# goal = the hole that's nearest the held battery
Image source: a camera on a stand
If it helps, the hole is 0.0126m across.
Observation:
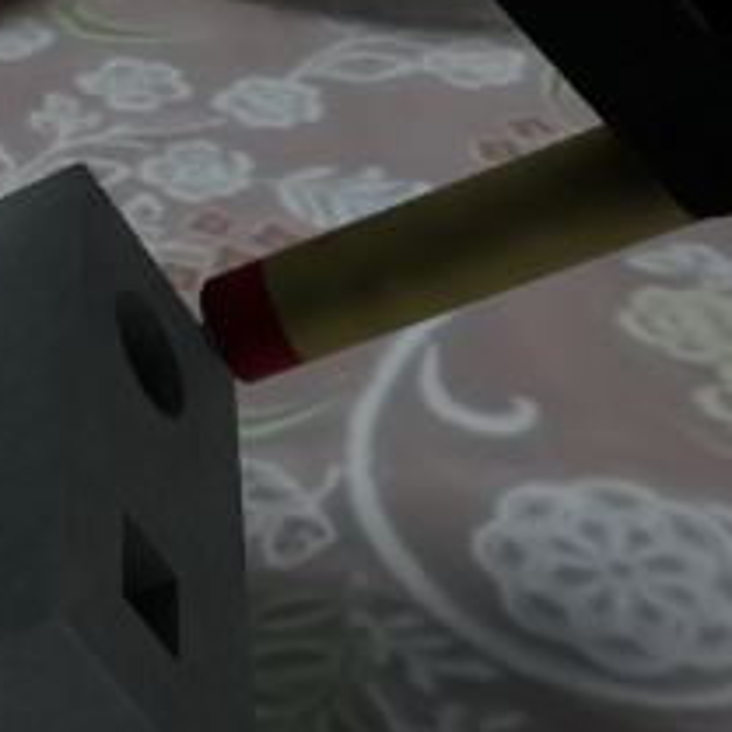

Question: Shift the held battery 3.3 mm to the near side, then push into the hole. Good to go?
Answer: Yes. It's already straight, so go ahead.
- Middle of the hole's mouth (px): (150, 353)
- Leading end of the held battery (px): (209, 338)
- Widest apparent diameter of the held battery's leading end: 104 px
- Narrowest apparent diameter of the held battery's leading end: 28 px
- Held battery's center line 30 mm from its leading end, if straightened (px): (527, 212)
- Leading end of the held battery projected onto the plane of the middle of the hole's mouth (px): (164, 356)
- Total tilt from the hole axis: 2°
